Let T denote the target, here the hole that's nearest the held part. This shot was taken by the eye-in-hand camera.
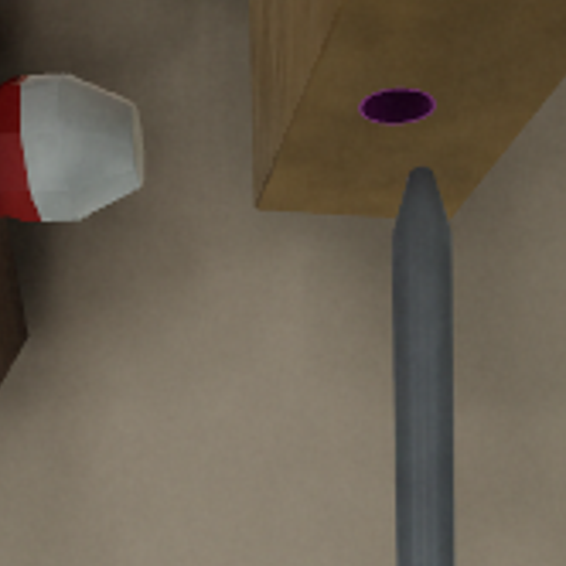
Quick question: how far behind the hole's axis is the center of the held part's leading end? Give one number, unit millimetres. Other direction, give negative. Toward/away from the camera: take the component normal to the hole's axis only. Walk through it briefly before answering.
Leading end at [421, 169], hole at [397, 106]
Gap along the axis ≈ 6.3 mm
Pushed straight in, it lands at [420, 97]
Its miss has a component of 8.1 px toward the viewer
Scale that way ≈ 4.87 px/mm
Offset = 8.1 / 4.87 = 1.7 mm
Answer: -1.7
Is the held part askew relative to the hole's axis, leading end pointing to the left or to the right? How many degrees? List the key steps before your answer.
Leading end at [421, 169]
30 mm back along its center line: [424, 496]
If it were straight, that would be at [421, 497]
The difference has a component of 3.2 px to the right
At about 9.92 px/mm, that's 3.2 / 9.92 = 0.3 mm
Its tail end leans asin(0.3 / 30) = 1° that way, so its leading end points to the left
Answer: left, 1 degree
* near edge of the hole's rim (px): [396, 89]
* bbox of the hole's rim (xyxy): [362, 89, 432, 122]
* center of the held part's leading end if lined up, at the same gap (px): [397, 178]
